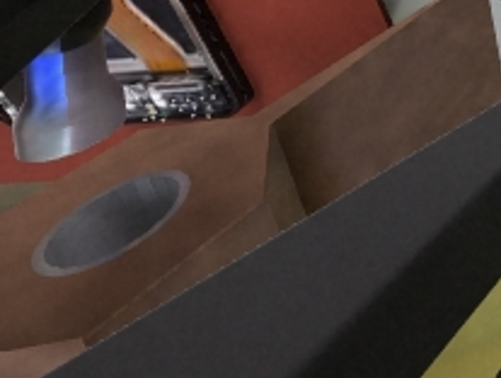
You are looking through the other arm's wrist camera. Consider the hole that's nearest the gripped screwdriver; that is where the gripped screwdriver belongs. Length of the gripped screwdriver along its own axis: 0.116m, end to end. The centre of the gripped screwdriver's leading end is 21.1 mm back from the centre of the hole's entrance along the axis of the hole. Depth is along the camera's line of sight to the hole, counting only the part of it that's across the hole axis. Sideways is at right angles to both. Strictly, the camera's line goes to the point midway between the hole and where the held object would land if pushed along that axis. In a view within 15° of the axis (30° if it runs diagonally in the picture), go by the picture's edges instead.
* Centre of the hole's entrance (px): x=115, y=219
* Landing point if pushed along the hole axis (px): x=112, y=212
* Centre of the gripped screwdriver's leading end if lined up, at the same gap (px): x=76, y=143
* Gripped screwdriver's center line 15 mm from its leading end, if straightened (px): x=43, y=76
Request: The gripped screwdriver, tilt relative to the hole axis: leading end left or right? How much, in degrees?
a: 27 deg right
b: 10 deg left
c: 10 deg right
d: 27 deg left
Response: b
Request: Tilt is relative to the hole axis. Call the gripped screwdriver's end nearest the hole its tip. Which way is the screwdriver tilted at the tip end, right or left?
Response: Left
